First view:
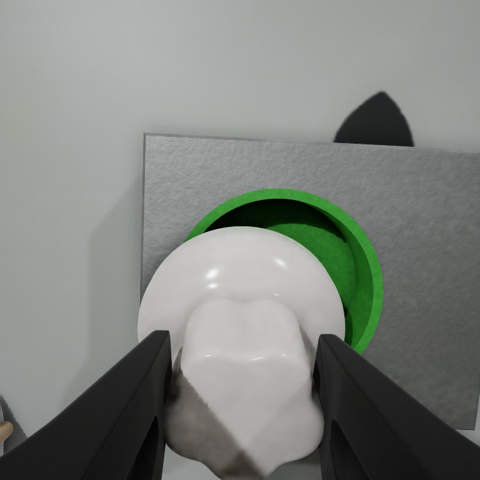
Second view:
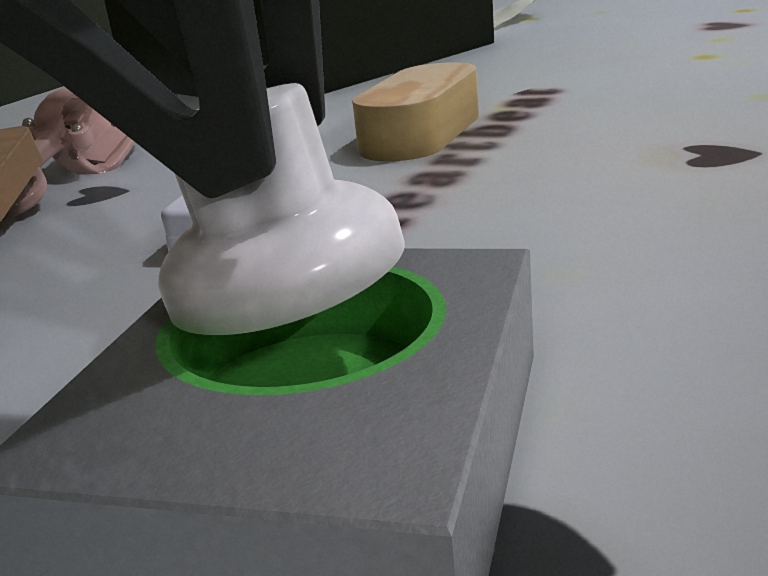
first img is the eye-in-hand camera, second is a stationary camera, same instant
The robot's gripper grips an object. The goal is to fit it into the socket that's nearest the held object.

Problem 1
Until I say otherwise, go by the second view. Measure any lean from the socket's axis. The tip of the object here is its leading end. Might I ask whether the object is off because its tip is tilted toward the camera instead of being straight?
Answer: Yes
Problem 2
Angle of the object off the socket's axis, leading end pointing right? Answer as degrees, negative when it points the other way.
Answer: 9
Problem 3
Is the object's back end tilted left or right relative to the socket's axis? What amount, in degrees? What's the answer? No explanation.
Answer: Left, 9°
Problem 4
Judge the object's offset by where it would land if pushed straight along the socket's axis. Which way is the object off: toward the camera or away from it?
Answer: Away from the camera, 10.6 mm.
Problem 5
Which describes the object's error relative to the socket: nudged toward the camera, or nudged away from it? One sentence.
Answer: It's nudged away from the camera.
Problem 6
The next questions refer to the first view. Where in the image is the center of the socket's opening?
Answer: (276,295)
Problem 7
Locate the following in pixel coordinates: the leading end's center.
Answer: (241,319)
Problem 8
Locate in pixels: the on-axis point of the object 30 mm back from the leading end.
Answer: (243,397)
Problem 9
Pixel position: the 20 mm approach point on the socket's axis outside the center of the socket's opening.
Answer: (284,319)
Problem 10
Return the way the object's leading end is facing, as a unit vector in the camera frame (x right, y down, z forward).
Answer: [-0.01, -0.29, 0.96]
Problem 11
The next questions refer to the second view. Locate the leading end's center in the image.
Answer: (287,276)
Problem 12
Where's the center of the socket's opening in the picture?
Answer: (301,318)
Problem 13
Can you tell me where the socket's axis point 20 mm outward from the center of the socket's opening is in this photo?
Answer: (286,223)
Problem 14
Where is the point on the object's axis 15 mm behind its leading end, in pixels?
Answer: (264,208)
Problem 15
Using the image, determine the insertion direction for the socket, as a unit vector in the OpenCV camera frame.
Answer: [0.10, 0.91, 0.41]
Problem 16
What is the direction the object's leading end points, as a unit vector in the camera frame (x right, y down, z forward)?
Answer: [0.26, 0.89, 0.38]
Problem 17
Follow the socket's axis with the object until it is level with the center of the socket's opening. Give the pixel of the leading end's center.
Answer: (291,297)
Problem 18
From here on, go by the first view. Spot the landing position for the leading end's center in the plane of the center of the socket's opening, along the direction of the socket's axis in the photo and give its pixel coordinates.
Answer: (241,313)
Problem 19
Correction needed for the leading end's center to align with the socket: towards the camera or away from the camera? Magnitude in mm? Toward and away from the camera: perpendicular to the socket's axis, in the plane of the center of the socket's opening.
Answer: Towards, 3.7 mm
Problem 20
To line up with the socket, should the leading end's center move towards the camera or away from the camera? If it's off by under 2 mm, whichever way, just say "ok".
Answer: Towards
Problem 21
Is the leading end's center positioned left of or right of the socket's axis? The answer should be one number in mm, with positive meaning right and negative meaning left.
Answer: -10.0
